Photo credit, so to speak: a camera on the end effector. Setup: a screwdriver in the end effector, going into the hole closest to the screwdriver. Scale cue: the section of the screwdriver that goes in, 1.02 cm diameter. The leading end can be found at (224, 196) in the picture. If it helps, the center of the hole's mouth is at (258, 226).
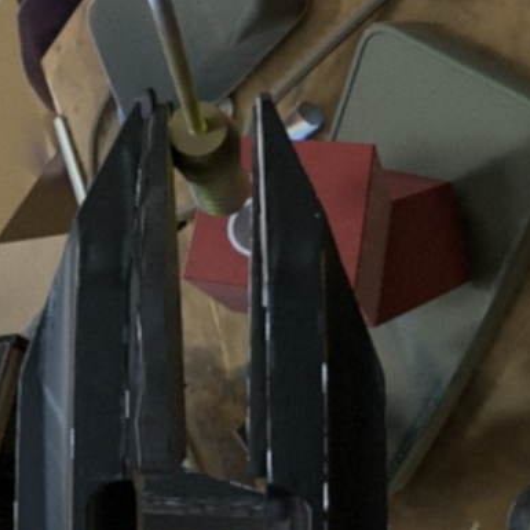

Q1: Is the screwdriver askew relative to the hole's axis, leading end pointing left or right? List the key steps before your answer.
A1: Leading end at (224, 196)
50 mm back along its center line: (187, 104)
If it were straight, that would be at (124, 78)
The difference has a component of 62.9 px right
At about 7.41 px/mm, that's 62.9 / 7.41 = 8.5 mm
Its back end leans asin(8.5 / 50) = 10° that way, so its leading end points left
=> left
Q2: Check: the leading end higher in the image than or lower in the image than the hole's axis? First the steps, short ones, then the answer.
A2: Leading end at (224, 196), hole at (258, 226)
Gap along the axis ≈ 31.5 mm
Pushed straight in, it lands at (262, 239)
Its miss has a component of 13.4 px down in the image
Scale that way ≈ 4.3 px/mm
Offset = 13.4 / 4.3 = 3.1 mm
=> lower
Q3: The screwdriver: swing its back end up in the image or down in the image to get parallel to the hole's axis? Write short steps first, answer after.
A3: Leading end at (224, 196)
50 mm back along its center line: (187, 104)
If it were straight, that would be at (124, 78)
The difference has a component of 30.1 px down in the image
At about 6.91 px/mm, that's 30.1 / 6.91 = 4.4 mm
Its back end leans asin(4.4 / 50) = 5° that way, so its leading end points up in the image
=> up
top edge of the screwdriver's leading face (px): (223, 174)
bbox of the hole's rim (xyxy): [232, 201, 285, 252]
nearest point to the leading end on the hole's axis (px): (220, 181)
